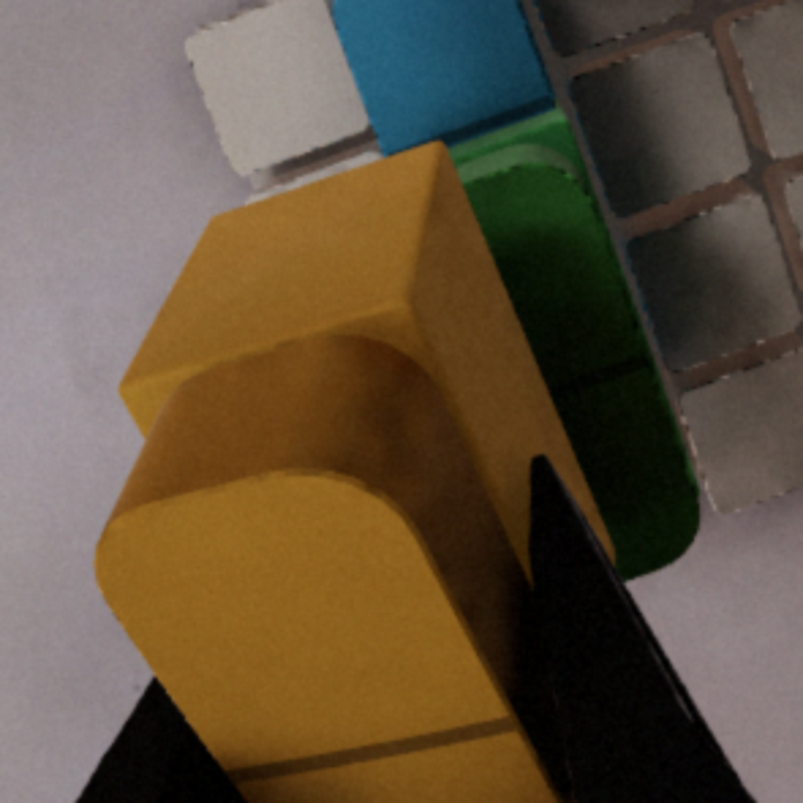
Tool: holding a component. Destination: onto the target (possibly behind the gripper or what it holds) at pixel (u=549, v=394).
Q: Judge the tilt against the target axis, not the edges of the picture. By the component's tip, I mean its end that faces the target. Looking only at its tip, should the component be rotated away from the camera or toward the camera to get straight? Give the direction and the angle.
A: Away from the camera, 15°
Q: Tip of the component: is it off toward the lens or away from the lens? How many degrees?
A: Toward the lens, 15°
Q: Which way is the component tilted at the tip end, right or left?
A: Right
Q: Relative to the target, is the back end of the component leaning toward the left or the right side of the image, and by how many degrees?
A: Toward the left side, 2 degrees
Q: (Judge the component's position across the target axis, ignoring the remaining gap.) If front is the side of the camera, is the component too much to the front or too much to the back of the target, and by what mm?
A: Too much to the front, 2.8 mm.
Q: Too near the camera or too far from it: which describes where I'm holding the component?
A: Too near the camera.
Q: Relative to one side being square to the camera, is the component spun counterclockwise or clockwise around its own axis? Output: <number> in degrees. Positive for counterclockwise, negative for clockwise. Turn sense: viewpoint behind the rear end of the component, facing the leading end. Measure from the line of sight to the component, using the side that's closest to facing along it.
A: +30
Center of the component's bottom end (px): (423,398)
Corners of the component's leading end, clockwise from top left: (207,217), (443,137), (616,552), (408,605)
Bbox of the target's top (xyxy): [387, 166, 702, 597]
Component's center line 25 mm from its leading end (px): (401,525)
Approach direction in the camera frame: [0.01, -0.14, 0.99]
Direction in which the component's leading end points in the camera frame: [0.05, -0.38, 0.92]
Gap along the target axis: 0.0108 m
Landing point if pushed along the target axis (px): (427,372)
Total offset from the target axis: 0.0161 m
